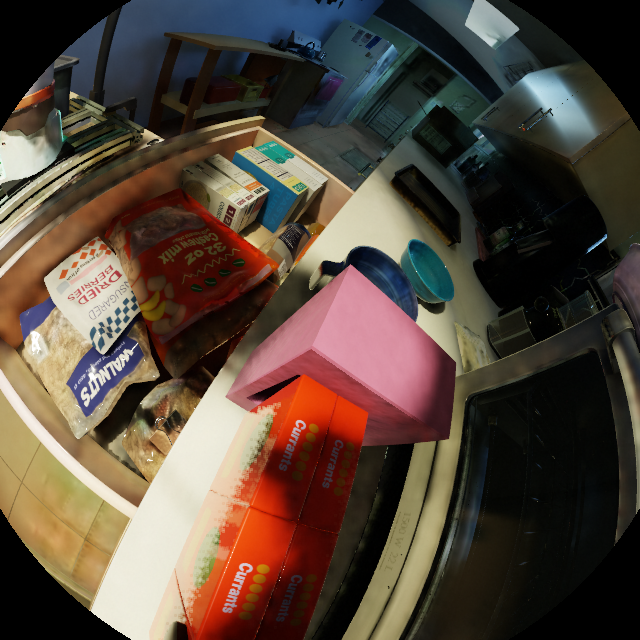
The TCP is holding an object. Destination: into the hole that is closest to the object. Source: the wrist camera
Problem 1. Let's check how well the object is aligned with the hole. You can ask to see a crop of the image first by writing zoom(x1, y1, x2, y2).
zoom(170, 280, 500, 610)
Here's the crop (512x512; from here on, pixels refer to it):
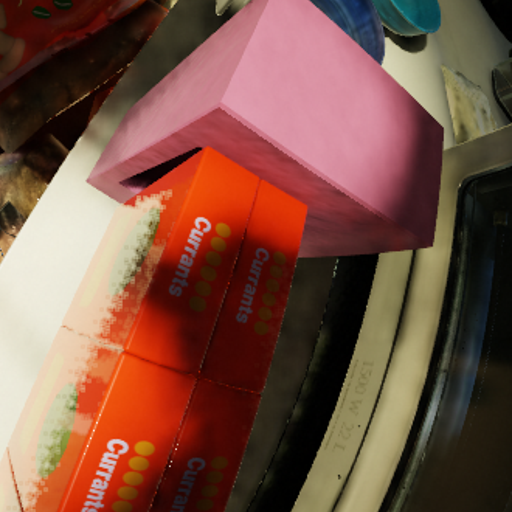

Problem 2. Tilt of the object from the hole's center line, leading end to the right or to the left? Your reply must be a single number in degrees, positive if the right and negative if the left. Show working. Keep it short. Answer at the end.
Leading end at [195, 208]
50 mm back along its center line: [142, 346]
If it were straight, that would be at [134, 342]
The difference has a component of 8.7 px to the right
At about 3.37 px/mm, that's 8.7 / 3.37 = 2.6 mm
Its rear end leans asin(2.6 / 50) = 3° that way, so its leading end points to the left
=> -3

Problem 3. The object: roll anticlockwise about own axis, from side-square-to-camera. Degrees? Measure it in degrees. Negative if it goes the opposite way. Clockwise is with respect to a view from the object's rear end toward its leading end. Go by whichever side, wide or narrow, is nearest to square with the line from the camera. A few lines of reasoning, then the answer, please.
Across its leading end, its midline runs from [151, 183] to [237, 230]
Square to the camera, that would run from [147, 189] to [244, 226]
So it's rolled about 21° clockwise
=> -21

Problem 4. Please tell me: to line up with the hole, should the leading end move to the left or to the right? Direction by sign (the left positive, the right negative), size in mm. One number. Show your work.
Leading end at [195, 208], hole at [191, 195]
Gap along the axis ≈ 5.2 mm
Pushed straight in, it lands at [201, 195]
Its miss has a component of 9.5 px to the right
Scale that way ≈ 2.86 px/mm
Offset = 9.5 / 2.86 = 3.3 mm
=> 3.3

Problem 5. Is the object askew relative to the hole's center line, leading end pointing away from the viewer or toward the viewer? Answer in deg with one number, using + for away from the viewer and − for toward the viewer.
8

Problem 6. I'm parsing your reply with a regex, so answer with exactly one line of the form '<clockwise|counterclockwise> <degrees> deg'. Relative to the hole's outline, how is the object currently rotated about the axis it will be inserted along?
counterclockwise 2 deg

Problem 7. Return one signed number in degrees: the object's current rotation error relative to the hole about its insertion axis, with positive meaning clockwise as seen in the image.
-2
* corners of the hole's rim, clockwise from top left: [117, 182], [199, 146], [299, 209], [186, 223]
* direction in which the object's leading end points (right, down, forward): [0.27, -0.65, 0.71]
